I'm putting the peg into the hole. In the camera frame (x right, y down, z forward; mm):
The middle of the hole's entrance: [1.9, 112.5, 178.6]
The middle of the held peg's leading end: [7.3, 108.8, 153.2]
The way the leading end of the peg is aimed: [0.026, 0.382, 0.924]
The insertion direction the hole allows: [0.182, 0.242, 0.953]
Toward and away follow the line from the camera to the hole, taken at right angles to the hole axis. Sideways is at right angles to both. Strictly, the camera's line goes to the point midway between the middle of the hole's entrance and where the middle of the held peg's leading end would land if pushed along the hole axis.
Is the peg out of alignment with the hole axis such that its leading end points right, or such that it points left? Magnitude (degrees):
Left, 5 degrees

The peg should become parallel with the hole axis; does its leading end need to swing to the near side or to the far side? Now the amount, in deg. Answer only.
Near side, 11 degrees

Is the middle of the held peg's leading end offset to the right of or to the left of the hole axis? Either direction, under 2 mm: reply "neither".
Right
